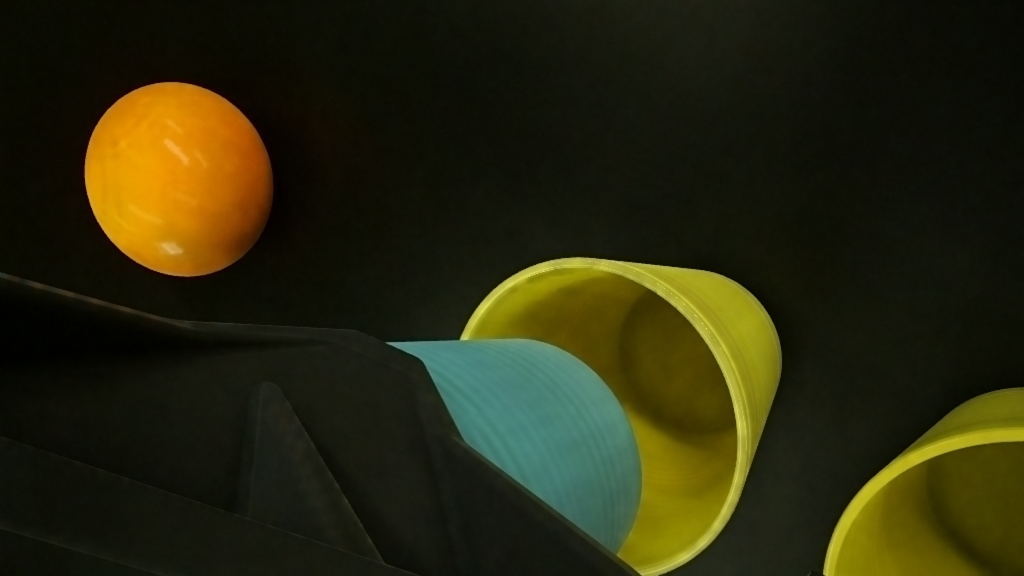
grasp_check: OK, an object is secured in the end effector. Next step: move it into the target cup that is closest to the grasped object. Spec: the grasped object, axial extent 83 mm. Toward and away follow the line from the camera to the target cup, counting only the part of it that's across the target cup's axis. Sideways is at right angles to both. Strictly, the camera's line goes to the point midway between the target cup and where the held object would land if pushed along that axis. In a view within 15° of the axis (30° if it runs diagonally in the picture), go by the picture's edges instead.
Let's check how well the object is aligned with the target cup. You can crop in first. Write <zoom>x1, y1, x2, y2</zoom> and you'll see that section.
<zoom>330, 86, 820, 576</zoom>
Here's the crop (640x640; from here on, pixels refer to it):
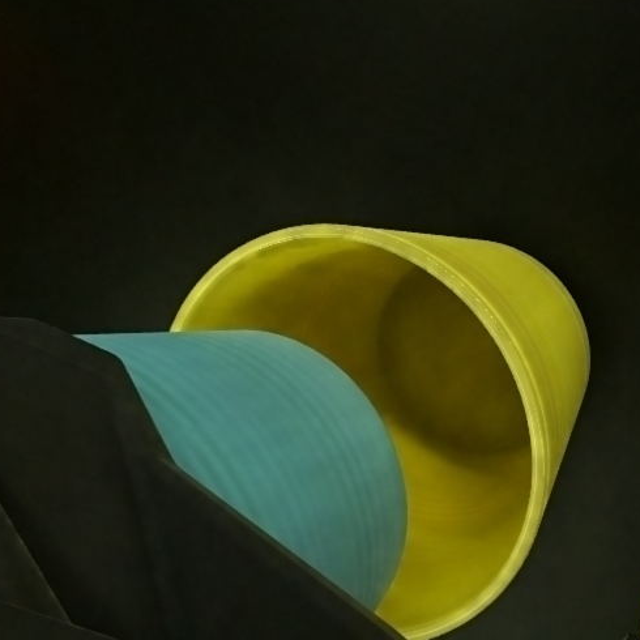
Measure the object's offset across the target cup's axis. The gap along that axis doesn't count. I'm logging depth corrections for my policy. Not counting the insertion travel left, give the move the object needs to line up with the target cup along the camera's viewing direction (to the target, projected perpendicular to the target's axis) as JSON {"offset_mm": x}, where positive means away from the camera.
{"offset_mm": -7.7}
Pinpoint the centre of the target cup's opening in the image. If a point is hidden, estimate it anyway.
(331, 438)
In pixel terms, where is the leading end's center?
(263, 485)
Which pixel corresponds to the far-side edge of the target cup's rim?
(195, 522)
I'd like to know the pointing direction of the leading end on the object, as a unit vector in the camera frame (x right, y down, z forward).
[0.52, -0.11, 0.85]
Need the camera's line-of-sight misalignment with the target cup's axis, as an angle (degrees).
31
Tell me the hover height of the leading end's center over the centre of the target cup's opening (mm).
15.0
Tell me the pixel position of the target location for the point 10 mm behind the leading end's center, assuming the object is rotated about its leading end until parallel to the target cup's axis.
(233, 503)
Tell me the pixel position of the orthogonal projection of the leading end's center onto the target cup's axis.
(292, 462)
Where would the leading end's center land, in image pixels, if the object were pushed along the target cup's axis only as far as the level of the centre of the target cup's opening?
(302, 460)
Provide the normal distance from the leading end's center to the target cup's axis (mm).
7.8
